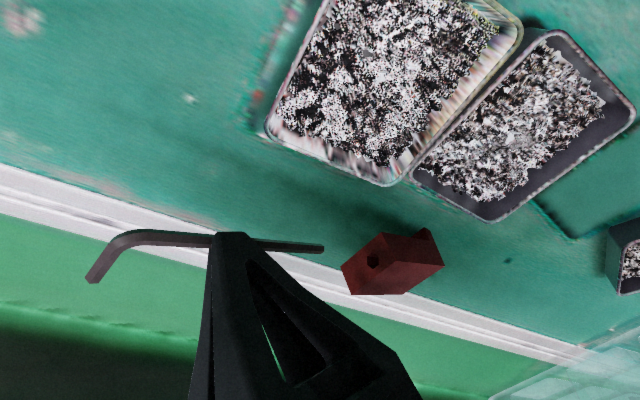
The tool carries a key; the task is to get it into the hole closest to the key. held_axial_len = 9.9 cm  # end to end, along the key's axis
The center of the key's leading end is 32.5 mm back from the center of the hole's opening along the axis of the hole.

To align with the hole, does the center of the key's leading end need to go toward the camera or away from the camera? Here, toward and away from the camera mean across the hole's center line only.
Toward

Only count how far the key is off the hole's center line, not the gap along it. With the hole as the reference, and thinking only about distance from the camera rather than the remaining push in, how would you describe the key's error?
Further from the camera than the target

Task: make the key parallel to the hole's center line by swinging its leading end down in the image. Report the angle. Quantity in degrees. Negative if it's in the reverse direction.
2

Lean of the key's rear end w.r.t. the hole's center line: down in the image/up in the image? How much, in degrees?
Down, 2°

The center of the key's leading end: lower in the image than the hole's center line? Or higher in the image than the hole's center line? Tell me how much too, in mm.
Higher, 3 mm

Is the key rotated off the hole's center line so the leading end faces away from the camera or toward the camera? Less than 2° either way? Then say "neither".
Away

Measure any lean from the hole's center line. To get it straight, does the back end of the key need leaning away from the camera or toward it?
Away from the camera
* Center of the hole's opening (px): (372, 260)
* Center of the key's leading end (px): (320, 249)
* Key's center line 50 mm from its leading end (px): (244, 243)
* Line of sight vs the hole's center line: 39°
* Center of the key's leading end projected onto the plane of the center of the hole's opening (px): (361, 253)
